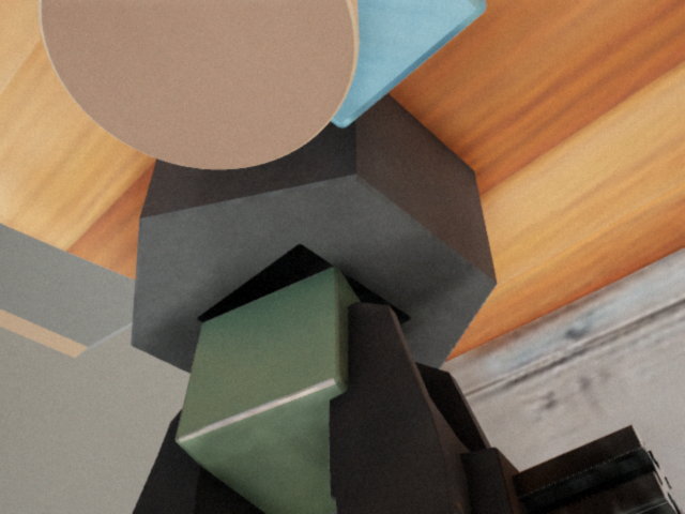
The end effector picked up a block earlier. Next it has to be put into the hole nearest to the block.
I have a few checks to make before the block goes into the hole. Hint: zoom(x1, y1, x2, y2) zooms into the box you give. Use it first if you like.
zoom(110, 144, 480, 514)
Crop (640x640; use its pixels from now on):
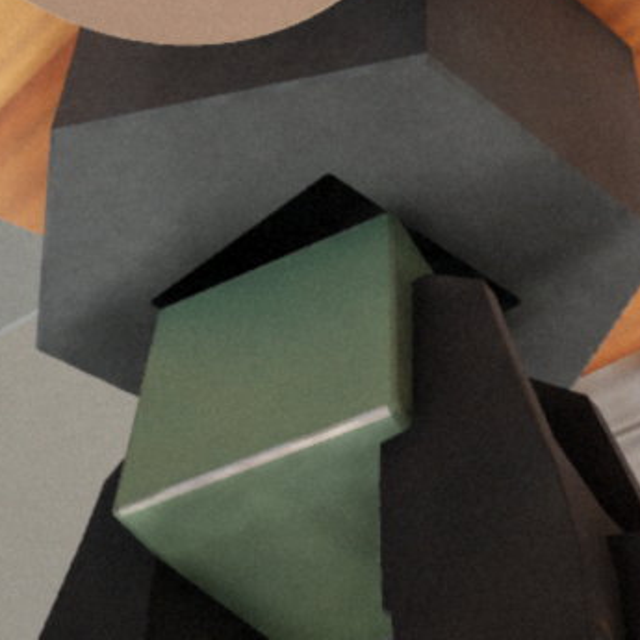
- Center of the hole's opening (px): (336, 302)
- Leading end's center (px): (339, 347)
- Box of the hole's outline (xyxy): [148, 172, 524, 404]
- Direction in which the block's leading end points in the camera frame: [-0.02, -0.58, 0.81]
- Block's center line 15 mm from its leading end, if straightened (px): (333, 465)
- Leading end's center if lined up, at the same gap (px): (334, 334)
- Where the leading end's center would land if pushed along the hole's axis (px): (340, 315)
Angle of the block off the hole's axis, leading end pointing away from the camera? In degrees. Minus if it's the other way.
12
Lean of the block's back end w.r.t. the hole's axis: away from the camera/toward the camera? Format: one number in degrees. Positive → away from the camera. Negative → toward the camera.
-12
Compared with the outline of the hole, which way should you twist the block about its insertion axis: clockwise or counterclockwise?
Twist it counterclockwise.
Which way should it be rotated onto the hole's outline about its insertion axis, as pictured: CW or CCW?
CCW
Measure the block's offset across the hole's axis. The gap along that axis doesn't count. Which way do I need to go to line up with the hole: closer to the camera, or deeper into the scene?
Closer to the camera.
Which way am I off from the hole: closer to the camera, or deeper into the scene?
Deeper into the scene.
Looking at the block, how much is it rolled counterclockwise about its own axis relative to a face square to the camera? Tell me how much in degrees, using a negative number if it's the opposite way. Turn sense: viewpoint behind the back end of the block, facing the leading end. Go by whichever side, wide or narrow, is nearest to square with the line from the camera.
31
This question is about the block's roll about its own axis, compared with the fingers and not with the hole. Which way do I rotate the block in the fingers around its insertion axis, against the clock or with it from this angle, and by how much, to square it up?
Against the clock, 8°
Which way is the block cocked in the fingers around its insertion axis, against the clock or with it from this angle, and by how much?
With the clock, 8°
